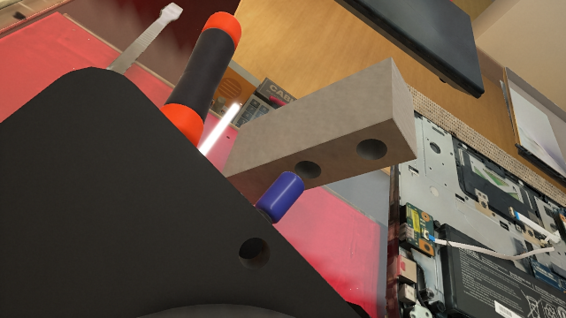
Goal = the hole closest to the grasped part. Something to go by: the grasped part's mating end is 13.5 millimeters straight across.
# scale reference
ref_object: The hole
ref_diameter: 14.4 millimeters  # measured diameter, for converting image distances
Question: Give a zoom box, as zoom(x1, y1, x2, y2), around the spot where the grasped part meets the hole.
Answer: zoom(240, 80, 380, 220)
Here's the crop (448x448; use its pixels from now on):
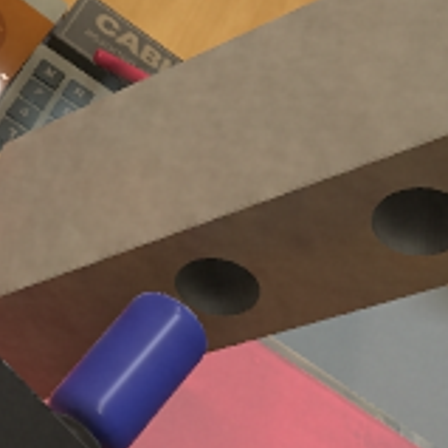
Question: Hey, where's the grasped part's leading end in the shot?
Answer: [174, 320]
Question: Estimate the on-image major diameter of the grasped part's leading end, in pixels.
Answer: 88 px
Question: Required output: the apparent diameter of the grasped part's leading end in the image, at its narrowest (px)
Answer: 44 px
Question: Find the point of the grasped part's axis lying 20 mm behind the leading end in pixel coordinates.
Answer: [95, 415]
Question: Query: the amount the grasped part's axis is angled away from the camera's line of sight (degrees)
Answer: 60°
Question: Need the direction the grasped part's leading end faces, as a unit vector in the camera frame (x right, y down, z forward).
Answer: [0.57, -0.63, 0.52]
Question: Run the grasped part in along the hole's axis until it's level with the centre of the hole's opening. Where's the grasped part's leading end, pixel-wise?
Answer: [191, 241]
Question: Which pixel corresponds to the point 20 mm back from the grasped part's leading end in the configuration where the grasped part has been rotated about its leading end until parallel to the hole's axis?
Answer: [150, 431]
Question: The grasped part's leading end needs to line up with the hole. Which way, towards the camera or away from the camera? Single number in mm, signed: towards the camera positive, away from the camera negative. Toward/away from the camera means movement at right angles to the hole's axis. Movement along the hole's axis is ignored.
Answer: -9.8
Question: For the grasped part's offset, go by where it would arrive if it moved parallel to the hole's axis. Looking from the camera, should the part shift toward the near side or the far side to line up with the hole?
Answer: Far side
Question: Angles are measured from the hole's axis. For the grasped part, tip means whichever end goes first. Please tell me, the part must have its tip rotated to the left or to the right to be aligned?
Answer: To the left.
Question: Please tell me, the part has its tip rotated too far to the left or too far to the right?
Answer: Too far to the right.
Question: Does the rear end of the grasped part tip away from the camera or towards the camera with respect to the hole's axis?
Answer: Away
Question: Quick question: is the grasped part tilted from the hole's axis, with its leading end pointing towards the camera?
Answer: Yes
